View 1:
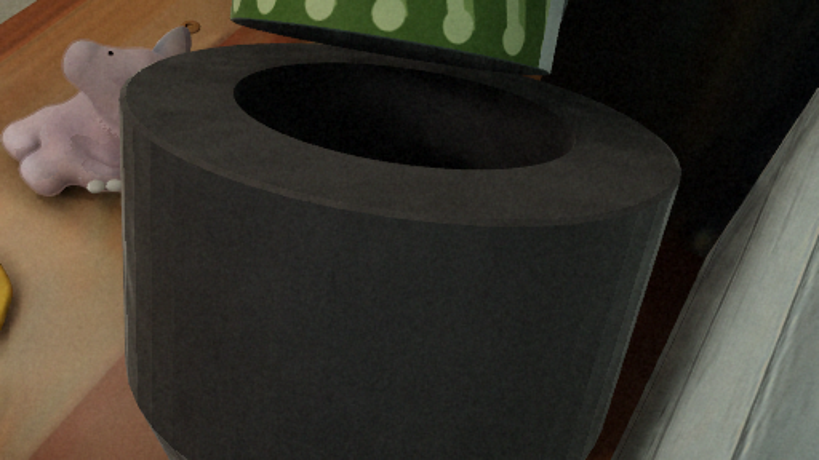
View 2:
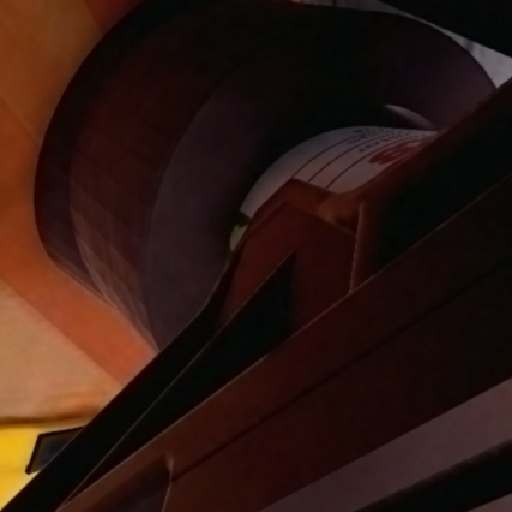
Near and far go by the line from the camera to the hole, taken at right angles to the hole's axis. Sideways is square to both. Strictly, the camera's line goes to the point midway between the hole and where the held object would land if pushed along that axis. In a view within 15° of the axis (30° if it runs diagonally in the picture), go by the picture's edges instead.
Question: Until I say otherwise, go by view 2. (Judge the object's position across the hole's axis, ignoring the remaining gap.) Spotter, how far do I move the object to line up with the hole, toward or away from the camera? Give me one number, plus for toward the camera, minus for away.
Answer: -4.9 mm

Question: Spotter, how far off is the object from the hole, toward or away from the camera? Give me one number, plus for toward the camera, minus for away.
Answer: +4.9 mm

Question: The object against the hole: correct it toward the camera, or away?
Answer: away

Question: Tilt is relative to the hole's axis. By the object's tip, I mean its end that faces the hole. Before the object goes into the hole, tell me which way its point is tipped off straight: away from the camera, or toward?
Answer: Away

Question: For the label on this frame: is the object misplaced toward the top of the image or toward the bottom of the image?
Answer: Bottom
